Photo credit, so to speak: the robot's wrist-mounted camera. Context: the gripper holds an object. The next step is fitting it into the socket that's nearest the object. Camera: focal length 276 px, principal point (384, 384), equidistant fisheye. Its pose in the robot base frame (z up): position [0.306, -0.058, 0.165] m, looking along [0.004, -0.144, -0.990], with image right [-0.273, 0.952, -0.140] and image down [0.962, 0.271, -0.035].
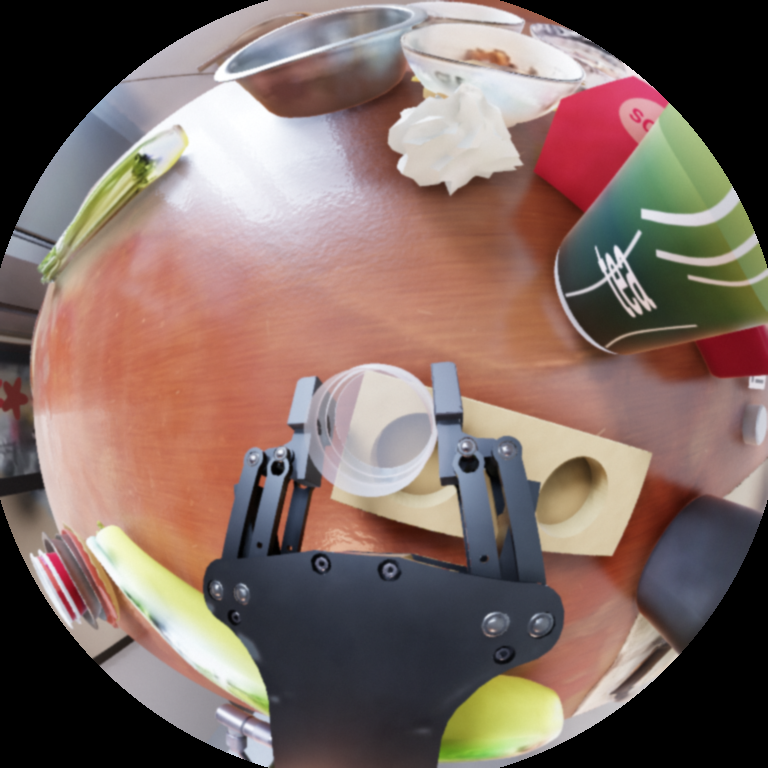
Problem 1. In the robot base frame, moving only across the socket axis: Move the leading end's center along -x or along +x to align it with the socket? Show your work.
Move right ≈ 12.5 mm, along [-0.28, 0.96, 0.00]
Move toward the bottom of the picture ≈ 17.3 mm, along [0.96, 0.28, 0.00]
x: 12.5 × -0.28 + 17.3 × 0.96 = 13.1 mm
So: +x
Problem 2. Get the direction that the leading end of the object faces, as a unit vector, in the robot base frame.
[-0.08, 0.03, -1.00]
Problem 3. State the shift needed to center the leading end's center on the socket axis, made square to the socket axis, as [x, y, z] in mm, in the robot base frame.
[13.1, 16.8, 0.0]
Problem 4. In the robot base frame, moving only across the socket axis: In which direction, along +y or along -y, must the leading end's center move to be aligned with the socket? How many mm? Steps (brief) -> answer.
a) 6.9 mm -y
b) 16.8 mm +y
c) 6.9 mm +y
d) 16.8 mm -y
Move right ≈ 12.5 mm, along [-0.28, 0.96, 0.00]
Move toward the bottom of the picture ≈ 17.3 mm, along [0.96, 0.28, 0.00]
y: 12.5 × 0.96 + 17.3 × 0.28 = 16.8 mm
So: b
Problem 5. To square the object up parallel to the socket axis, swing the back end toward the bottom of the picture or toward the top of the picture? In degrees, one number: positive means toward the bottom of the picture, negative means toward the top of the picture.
-4
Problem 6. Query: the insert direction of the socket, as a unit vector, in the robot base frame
[0.00, 0.00, -1.00]
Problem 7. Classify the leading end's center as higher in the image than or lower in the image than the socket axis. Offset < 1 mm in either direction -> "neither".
higher
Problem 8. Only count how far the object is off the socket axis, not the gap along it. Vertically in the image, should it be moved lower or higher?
Lower
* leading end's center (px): (382, 420)
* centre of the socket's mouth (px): (419, 462)
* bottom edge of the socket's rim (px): (418, 508)
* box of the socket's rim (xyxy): [370, 412, 469, 507]
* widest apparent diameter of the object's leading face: 101 px
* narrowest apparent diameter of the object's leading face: 98 px
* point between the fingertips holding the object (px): (377, 394)
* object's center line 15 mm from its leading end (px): (372, 428)
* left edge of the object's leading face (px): (334, 418)
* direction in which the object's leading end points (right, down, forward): [0.19, -0.03, 0.98]
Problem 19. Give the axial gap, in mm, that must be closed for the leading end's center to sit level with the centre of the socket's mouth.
Can't tell exactly when looking along the axis: probably 9 to 20 mm. A side view would help.
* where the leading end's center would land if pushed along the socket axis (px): (387, 417)
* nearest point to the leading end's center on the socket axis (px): (419, 470)
